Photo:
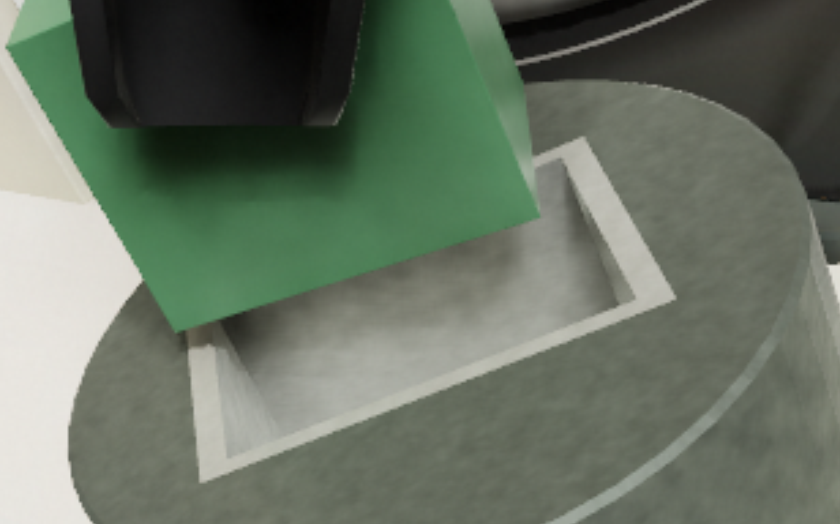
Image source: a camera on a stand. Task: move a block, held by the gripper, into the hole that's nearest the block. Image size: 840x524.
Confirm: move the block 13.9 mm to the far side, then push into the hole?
No. That move goes the wrong way. Roll the block 10° counterclockwise, as seen from its upper end. Move the block 13.9 mm to the near side. Then push it straight in.
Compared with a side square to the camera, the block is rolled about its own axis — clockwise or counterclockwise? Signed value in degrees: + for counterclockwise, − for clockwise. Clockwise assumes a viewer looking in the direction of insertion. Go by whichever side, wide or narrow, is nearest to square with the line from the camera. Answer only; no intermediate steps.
-15
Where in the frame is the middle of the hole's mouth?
(400, 302)
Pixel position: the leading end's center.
(351, 206)
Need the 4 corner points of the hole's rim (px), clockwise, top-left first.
(208, 304), (561, 156), (637, 299), (226, 459)
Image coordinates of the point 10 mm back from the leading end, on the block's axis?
(314, 131)
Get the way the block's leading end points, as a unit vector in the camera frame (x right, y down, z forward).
[0.47, 0.74, 0.49]
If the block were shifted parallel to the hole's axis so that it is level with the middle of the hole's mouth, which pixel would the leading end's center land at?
(366, 237)
